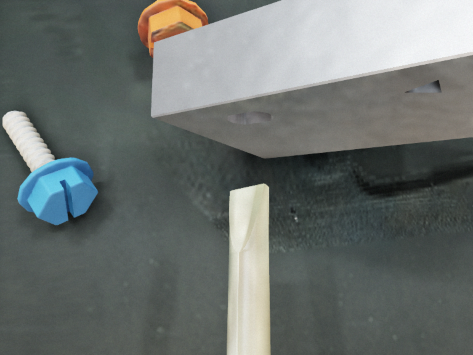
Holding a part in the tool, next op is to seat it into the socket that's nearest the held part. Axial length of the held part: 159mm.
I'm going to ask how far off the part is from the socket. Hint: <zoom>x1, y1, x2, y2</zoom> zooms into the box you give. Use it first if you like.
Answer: <zoom>100, 30, 370, 300</zoom>
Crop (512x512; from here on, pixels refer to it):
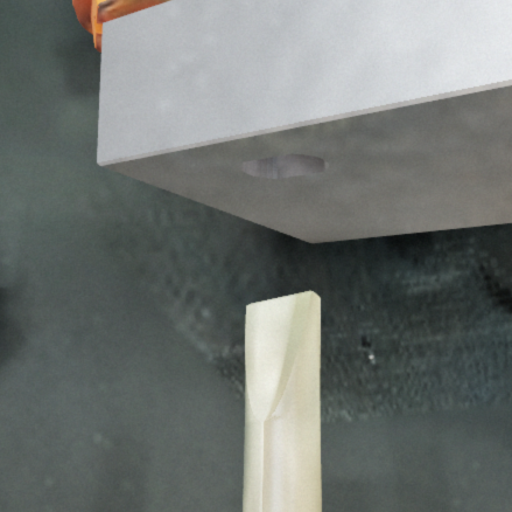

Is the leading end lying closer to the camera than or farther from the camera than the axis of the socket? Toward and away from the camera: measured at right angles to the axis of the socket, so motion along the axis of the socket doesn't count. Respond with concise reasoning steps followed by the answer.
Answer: Leading end at (282, 299), socket at (284, 167)
Gap along the axis ≈ 23.4 mm
Pushed straight in, it lands at (283, 158)
Its miss has a component of 8.1 px closer to the camera
Scale that way ≈ 1.78 px/mm
Offset = 8.1 / 1.78 = 4.6 mm
Answer: closer

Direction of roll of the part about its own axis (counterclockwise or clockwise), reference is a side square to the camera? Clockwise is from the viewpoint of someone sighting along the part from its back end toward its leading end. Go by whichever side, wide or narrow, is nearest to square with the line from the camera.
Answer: counterclockwise

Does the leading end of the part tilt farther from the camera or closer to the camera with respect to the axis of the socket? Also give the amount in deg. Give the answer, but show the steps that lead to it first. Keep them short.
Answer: If it were straight, the part would be seen about 83° from end-on
It's seen about 68° from end-on
Its back end leans 83 - 68 = 15° closer to the camera, so its leading end points farther from the camera
Answer: 15 deg farther
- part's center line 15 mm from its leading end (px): (282, 390)
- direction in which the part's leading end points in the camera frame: [0.02, -0.92, 0.40]
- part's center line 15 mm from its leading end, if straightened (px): (282, 393)
